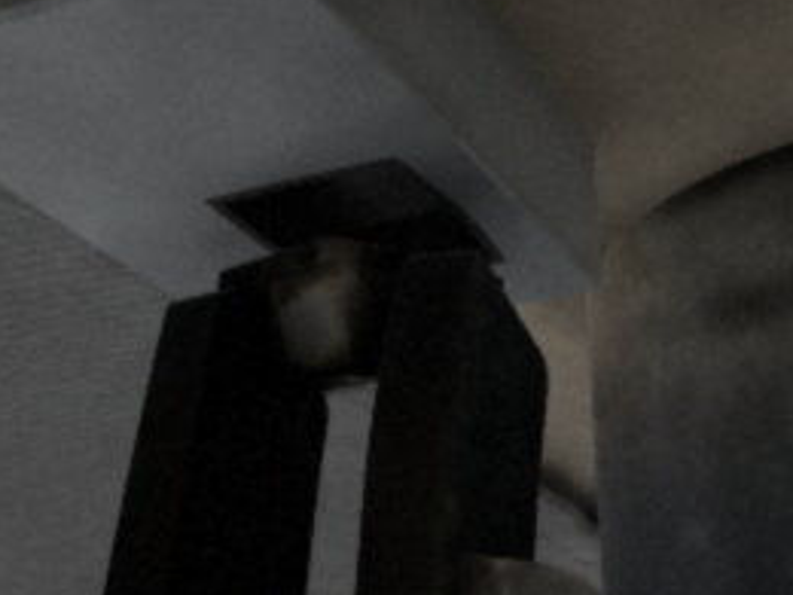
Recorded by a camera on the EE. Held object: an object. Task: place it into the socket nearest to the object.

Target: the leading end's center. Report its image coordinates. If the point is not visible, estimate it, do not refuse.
x=365, y=273

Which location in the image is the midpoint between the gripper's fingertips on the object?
x=361, y=330

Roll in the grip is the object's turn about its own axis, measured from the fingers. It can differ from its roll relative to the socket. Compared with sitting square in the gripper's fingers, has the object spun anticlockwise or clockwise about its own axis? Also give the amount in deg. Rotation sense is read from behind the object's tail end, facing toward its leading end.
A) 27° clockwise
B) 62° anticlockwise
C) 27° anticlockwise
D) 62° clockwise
C

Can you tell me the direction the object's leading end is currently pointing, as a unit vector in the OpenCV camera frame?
[0.01, -0.89, 0.45]

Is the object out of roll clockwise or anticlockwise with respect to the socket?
Anticlockwise

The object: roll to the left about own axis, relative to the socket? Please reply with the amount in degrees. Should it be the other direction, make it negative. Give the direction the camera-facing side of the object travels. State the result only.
+22

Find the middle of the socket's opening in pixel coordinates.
x=365, y=231

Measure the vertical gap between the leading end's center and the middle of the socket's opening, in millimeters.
6 mm

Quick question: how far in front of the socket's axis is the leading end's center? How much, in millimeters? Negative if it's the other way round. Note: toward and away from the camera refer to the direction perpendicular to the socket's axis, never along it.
+4

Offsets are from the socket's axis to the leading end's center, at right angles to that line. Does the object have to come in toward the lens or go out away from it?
out

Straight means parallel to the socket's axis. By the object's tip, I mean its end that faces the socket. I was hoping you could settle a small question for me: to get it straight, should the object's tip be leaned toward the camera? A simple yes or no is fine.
No

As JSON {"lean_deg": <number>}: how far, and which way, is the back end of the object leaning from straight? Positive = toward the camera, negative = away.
{"lean_deg": -9}

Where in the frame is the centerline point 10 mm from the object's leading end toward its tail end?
x=360, y=384

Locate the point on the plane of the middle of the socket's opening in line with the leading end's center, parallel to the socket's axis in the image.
x=367, y=215
